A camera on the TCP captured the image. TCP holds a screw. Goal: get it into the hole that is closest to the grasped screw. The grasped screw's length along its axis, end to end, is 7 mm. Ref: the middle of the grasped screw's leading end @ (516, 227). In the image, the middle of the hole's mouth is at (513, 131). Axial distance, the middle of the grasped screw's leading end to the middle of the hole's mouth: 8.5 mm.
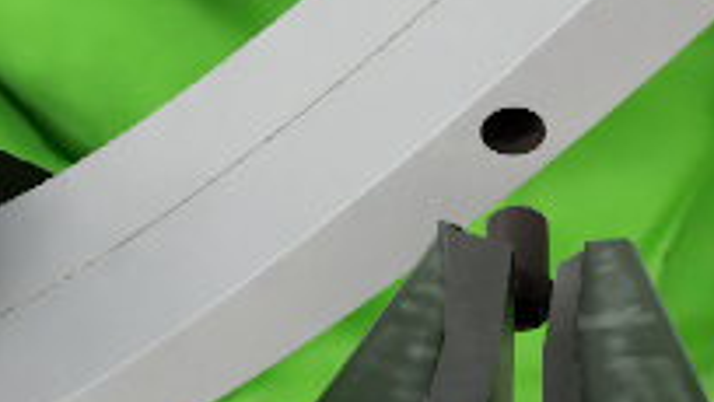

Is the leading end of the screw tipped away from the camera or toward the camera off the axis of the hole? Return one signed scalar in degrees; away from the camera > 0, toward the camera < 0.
-3
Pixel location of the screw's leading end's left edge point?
(484, 228)
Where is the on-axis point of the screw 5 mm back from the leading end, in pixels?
(517, 286)
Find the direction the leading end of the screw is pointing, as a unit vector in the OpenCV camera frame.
[-0.01, -0.70, 0.71]
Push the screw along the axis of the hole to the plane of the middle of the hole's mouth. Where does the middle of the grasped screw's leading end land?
(513, 137)
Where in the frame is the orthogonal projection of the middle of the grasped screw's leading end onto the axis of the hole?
(516, 220)
